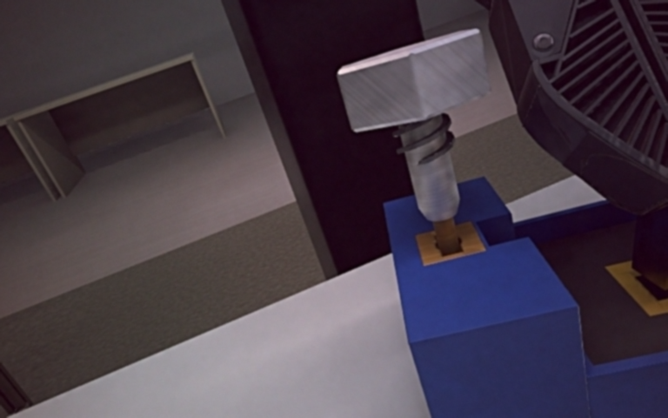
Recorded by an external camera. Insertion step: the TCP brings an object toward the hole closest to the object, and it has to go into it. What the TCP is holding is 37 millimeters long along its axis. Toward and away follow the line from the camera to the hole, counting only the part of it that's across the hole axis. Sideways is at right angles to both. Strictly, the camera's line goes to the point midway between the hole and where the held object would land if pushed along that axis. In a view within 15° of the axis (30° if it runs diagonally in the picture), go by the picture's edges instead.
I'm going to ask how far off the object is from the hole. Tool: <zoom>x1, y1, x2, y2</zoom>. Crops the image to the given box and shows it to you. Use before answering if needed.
<zoom>508, 170, 668, 330</zoom>
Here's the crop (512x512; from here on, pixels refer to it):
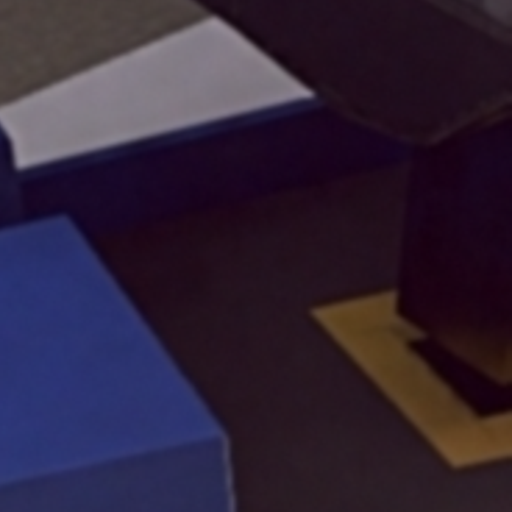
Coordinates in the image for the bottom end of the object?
(466, 338)
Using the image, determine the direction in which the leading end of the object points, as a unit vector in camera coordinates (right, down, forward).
[0.30, 0.78, 0.55]
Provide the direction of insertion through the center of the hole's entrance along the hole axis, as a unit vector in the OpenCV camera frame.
[0.29, 0.86, 0.41]
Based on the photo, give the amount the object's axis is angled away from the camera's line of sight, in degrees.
45
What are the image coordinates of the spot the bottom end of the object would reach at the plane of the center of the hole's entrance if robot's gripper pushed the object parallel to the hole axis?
(466, 380)
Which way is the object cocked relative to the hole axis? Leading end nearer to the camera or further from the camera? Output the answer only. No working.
Further
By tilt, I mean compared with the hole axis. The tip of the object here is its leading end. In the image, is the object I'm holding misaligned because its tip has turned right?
No
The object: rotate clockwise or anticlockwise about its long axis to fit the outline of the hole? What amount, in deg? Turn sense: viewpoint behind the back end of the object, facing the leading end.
18° clockwise
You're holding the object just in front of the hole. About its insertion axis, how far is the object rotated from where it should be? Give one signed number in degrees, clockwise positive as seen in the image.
-18°
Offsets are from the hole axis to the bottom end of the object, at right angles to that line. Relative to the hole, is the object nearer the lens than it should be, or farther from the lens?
Nearer
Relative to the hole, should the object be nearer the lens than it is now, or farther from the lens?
Farther
